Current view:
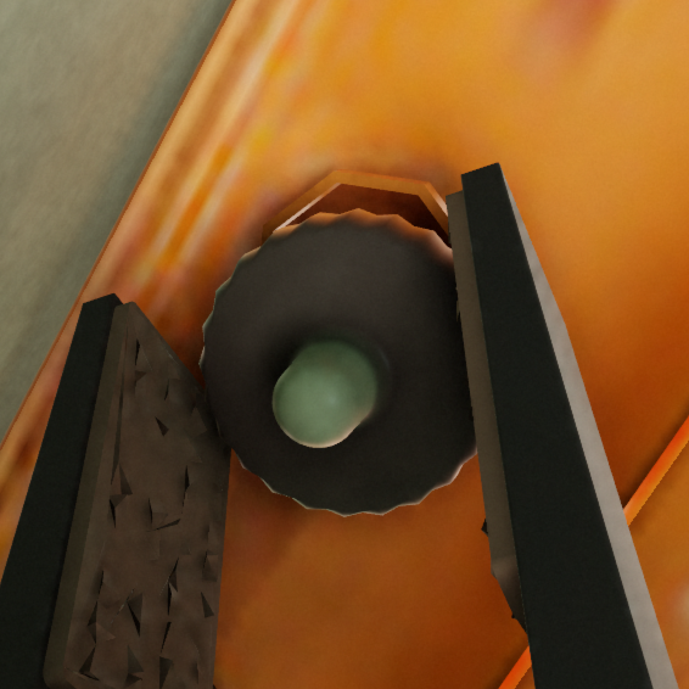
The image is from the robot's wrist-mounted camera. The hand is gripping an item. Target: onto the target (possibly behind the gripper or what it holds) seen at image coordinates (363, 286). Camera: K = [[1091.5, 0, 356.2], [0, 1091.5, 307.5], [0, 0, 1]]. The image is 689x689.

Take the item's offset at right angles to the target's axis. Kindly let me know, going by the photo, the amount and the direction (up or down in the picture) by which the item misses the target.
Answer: Down, 7 mm
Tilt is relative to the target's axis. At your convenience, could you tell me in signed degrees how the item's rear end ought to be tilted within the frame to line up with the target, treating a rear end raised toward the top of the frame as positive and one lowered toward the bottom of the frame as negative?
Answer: +2°
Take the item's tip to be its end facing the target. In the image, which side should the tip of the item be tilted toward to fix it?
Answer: Left
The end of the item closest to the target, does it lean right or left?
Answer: It leans right.
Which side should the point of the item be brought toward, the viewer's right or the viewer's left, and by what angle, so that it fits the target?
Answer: The viewer's left, 3°
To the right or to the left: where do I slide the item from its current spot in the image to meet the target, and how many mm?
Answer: To the left, 1 mm
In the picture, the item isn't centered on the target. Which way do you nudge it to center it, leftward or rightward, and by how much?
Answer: Leftward, 1 mm
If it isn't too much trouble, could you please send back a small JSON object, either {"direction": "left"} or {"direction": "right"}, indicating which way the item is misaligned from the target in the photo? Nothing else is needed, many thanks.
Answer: {"direction": "right"}
